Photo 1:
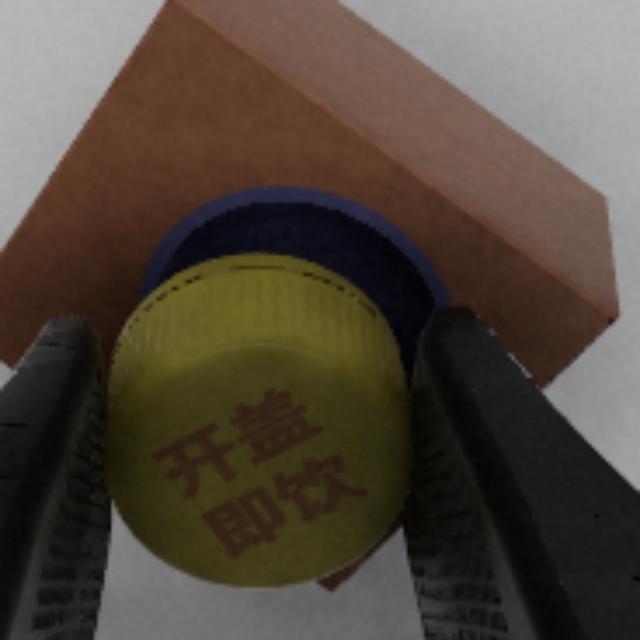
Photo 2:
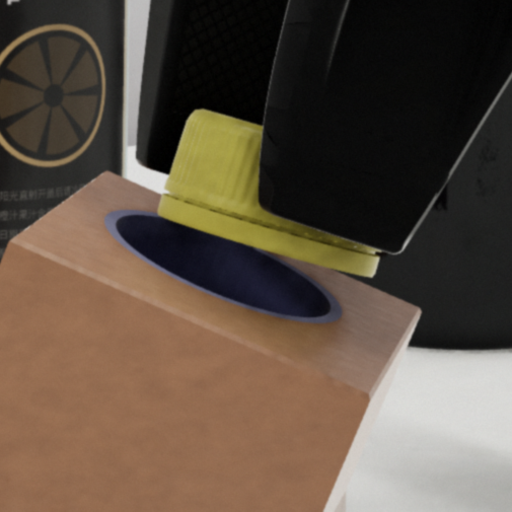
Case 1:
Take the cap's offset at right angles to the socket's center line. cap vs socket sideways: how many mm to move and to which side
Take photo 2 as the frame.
4.2 mm, left
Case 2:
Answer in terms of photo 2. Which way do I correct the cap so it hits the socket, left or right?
left
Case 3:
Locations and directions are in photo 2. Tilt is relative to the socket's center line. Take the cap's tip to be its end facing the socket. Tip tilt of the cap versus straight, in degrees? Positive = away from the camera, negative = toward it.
-11°
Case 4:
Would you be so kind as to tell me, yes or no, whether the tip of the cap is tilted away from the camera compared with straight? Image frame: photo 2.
No
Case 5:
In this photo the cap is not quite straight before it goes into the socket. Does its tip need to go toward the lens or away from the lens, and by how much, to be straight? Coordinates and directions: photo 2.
Away from the lens, 11°
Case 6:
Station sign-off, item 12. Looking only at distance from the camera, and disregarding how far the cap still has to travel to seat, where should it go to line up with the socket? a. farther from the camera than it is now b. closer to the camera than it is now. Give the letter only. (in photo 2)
a
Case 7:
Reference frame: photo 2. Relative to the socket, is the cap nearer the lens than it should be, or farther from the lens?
Nearer
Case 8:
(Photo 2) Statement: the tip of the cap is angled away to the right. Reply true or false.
true
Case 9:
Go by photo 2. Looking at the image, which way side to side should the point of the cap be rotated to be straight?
Left
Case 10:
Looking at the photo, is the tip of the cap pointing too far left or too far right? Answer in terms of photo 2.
It's pointing too far right.
